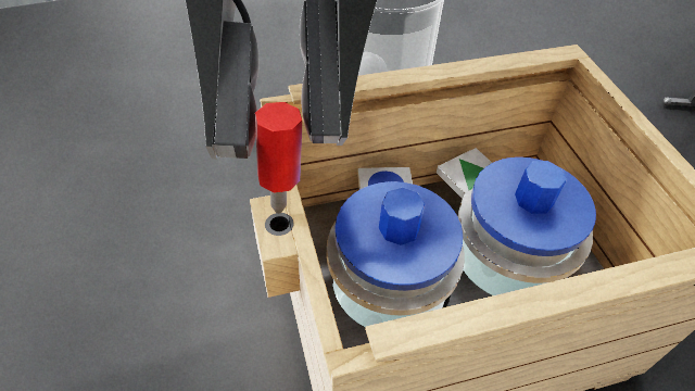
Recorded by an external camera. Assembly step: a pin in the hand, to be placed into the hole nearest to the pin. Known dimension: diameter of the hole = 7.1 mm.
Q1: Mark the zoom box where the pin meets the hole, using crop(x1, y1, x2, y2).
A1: crop(220, 150, 340, 270)
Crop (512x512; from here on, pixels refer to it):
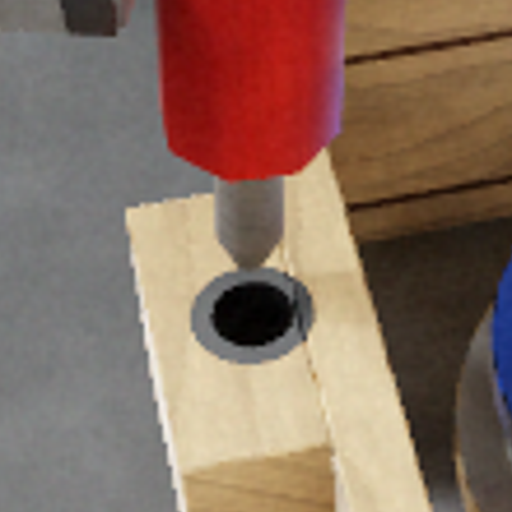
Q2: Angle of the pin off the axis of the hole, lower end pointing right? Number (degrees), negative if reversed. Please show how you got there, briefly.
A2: Lower end at [249, 259]
30 mm back along its center line: [249, 13]
If it were straight, that would be at [224, 21]
The difference has a component of 25.8 px right
At about 12.91 px/mm, that's 25.8 / 12.91 = 2.0 mm
Its rear end leans asin(2.0 / 30) = 4° that way, so its lower end points left
Final answer: -4
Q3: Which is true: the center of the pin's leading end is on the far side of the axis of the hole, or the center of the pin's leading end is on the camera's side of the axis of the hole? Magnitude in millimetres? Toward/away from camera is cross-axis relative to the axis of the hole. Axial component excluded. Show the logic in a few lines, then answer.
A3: Lower end at [249, 259], hole at [252, 314]
Gap along the axis ≈ 3.1 mm
Pushed straight in, it lands at [251, 281]
Its miss has a component of 33.0 px away from the camera
Scale that way ≈ 8.84 px/mm
Offset = 33.0 / 8.84 = 3.7 mm
Final answer: Far side, 3.7 mm
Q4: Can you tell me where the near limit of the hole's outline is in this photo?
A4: [256, 347]
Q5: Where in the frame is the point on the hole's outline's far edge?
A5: [249, 282]
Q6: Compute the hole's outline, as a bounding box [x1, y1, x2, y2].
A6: [211, 282, 294, 347]
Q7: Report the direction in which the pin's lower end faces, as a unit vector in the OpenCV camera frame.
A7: [-0.10, 0.67, 0.74]
